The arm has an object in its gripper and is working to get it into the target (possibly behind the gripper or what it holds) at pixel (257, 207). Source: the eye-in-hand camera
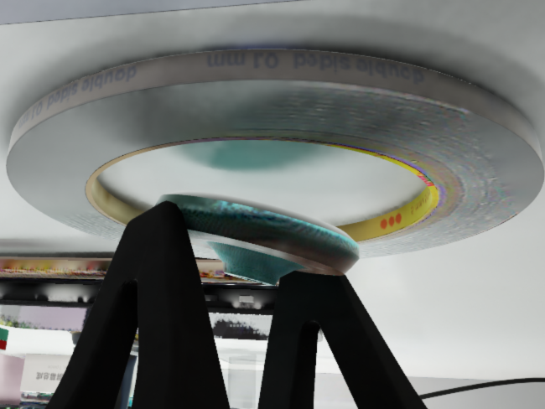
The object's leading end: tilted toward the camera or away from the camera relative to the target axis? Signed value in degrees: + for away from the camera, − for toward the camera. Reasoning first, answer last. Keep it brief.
Leading end at (259, 214)
10 mm back along its center line: (248, 260)
If it were straight, that would be at (258, 260)
The difference has a component of 1.8 px away from the camera
At about 1.12 px/mm, that's 1.8 / 1.12 = 1.6 mm
Its tail end leans asin(1.6 / 10) = 9° that way, so its leading end points toward the camera
Answer: -9

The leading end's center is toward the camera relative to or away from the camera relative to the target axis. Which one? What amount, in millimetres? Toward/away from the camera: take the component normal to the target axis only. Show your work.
Leading end at (259, 214), target at (257, 207)
Gap along the axis ≈ 6.3 mm
Pushed straight in, it lands at (259, 186)
Its miss has a component of 21.3 px toward the camera
Scale that way ≈ 1.43 px/mm
Offset = 21.3 / 1.43 = 14.9 mm
Answer: 14.9 mm toward

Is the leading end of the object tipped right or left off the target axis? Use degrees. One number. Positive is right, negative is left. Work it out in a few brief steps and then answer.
Leading end at (259, 214)
10 mm back along its center line: (248, 260)
If it were straight, that would be at (258, 260)
The difference has a component of 10.3 px left
At about 4.83 px/mm, that's 10.3 / 4.83 = 2.1 mm
Its tail end leans asin(2.1 / 10) = 12° that way, so its leading end points right
Answer: 12

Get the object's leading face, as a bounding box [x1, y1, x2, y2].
[166, 185, 356, 239]

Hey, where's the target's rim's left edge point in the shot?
(95, 203)

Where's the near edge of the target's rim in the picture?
(258, 139)

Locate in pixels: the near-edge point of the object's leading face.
(255, 197)

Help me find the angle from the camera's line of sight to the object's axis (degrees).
82

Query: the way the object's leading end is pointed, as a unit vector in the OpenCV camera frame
[0.25, -0.94, 0.23]

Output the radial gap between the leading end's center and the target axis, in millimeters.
14.9

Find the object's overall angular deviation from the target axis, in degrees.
15
